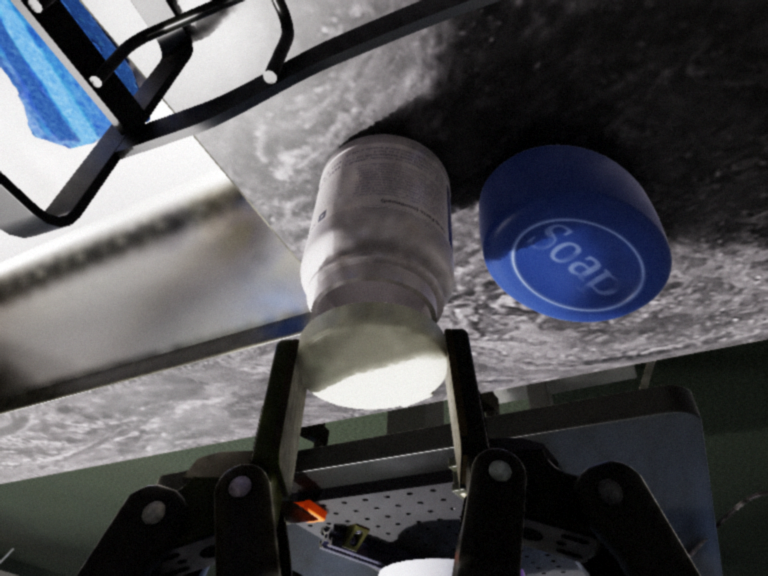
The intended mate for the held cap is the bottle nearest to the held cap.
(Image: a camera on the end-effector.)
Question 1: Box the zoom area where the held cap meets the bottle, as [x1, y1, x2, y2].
[290, 240, 530, 480]
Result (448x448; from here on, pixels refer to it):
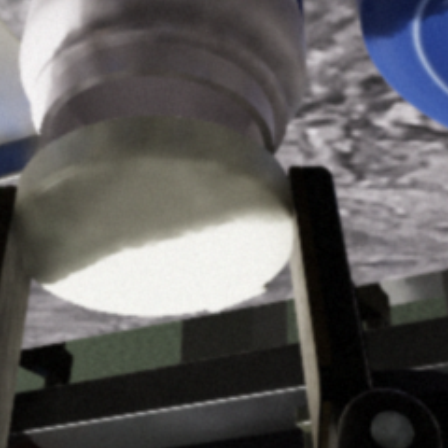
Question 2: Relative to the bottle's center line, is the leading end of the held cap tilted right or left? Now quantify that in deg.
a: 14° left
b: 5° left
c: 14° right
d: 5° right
b
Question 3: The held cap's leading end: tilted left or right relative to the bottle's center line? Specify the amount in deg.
left, 5°
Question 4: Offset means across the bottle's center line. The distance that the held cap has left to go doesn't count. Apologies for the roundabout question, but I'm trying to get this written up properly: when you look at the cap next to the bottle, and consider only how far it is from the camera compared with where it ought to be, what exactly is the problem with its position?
It's too far from the camera
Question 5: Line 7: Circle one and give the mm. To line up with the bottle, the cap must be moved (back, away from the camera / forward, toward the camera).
Forward, toward the camera, 4.5 mm
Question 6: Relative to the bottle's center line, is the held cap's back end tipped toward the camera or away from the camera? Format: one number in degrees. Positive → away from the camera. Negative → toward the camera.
-1
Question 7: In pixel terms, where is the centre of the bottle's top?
[156, 149]
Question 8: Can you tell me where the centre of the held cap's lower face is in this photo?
[153, 204]
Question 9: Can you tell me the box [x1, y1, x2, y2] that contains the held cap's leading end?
[14, 114, 292, 278]
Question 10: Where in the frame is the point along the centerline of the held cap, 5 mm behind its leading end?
[153, 231]
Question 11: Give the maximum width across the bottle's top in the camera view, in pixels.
235 px
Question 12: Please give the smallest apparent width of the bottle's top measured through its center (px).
147 px
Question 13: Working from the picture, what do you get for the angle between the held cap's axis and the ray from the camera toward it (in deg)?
54°
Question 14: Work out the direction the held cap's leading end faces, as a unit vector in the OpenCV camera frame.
[-0.02, -0.74, 0.68]
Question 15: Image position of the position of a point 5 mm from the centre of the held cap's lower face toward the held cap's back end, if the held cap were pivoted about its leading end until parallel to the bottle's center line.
[151, 231]
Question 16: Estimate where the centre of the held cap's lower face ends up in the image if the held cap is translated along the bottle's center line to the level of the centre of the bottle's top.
[157, 167]
